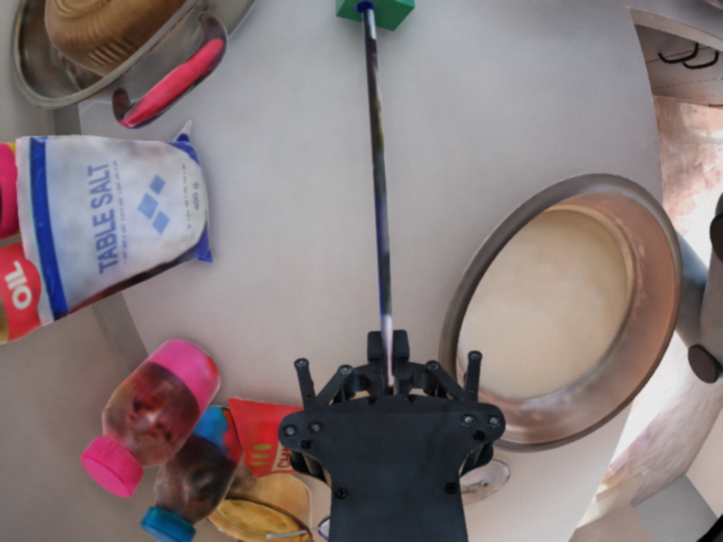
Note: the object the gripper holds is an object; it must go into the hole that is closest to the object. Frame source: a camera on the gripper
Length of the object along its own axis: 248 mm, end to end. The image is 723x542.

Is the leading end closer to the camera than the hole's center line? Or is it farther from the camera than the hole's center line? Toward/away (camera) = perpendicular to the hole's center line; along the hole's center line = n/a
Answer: Farther

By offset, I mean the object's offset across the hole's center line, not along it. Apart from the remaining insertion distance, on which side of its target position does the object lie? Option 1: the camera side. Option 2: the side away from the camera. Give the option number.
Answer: 2

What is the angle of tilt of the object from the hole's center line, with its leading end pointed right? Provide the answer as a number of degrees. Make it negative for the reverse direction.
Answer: 1

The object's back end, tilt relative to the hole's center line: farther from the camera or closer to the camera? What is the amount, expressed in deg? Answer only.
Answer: 1 degree farther
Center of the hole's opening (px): (364, 7)
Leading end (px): (367, 12)
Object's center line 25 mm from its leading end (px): (370, 37)
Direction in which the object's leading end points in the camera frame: [-0.04, -1.00, 0.00]
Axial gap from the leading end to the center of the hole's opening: 1.2 mm
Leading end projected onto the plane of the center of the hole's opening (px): (367, 10)
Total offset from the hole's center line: 4.2 mm
